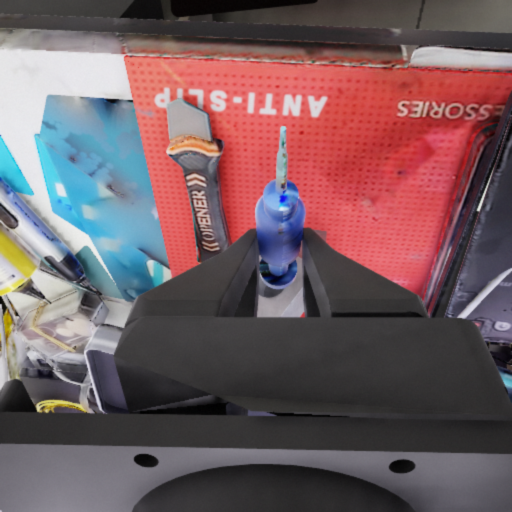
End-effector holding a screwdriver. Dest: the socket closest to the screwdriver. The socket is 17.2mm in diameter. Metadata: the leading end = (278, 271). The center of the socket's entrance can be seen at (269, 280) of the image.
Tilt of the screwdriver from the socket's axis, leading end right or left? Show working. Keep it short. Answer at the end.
Leading end at (278, 271)
50 mm back along its center line: (279, 233)
If it were straight, that would be at (248, 228)
The difference has a component of 30.6 px right
At about 2.77 px/mm, that's 30.6 / 2.77 = 11.0 mm
Its back end leans asin(11.0 / 50) = 13° that way, so its leading end points left
So: Left
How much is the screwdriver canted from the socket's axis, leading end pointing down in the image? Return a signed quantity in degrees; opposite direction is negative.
-3
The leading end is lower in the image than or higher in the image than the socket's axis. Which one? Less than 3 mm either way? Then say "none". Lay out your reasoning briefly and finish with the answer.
Leading end at (278, 271), socket at (269, 280)
Gap along the axis ≈ 18.5 mm
Pushed straight in, it lands at (286, 283)
Its miss has a component of 4.4 px down in the image
Scale that way ≈ 1.96 px/mm
Offset = 4.4 / 1.96 = 2.2 mm
So: none
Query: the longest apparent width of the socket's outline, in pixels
35 px
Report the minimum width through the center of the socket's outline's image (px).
32 px
